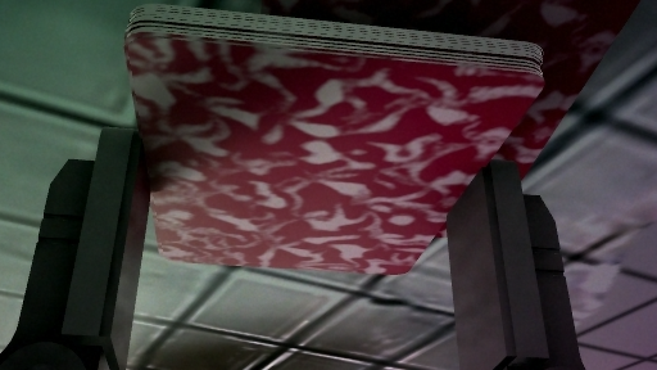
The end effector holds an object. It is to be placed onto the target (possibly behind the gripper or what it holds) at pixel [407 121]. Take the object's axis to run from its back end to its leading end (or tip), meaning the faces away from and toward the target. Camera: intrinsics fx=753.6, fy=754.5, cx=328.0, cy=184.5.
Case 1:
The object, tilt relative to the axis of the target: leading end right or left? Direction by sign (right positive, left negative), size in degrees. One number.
0.9
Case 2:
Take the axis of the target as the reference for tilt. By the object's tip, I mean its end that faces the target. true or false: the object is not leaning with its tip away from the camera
true
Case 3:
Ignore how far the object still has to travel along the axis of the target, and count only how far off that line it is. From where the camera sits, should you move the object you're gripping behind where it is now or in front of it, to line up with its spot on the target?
In front
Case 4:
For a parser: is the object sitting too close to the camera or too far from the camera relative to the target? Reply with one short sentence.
It is too far from the camera.
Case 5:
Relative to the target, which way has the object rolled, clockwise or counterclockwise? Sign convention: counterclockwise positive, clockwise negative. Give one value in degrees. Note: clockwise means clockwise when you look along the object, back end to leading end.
-0.8
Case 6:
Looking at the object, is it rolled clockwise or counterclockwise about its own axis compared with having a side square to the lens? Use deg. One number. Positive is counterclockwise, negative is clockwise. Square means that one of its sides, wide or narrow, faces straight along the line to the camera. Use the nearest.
-6.2
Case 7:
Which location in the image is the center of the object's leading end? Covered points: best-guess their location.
[307, 168]
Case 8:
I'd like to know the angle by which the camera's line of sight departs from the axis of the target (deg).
53.5 degrees
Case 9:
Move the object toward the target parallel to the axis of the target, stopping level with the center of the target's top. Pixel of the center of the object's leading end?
[307, 132]
